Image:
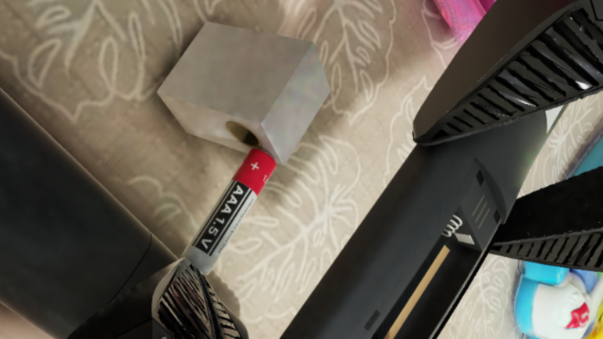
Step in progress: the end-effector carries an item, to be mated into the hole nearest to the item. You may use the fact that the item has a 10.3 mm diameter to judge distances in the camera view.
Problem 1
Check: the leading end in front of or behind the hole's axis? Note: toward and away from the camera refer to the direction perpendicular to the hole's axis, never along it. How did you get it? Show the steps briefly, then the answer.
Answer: Leading end at (265, 154), hole at (243, 135)
Gap along the axis ≈ 0.3 mm
Pushed straight in, it lands at (266, 153)
Its miss has a component of 3.4 px away from the viewer
Scale that way ≈ 1.13 px/mm
Offset = 3.4 / 1.13 = 3.0 mm
Answer: Behind
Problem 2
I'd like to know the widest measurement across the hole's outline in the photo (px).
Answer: 35
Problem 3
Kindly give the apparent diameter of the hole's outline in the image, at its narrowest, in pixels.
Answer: 13
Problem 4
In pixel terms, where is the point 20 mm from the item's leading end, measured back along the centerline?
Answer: (233, 204)
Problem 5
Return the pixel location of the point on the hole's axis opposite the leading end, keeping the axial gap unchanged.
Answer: (243, 136)
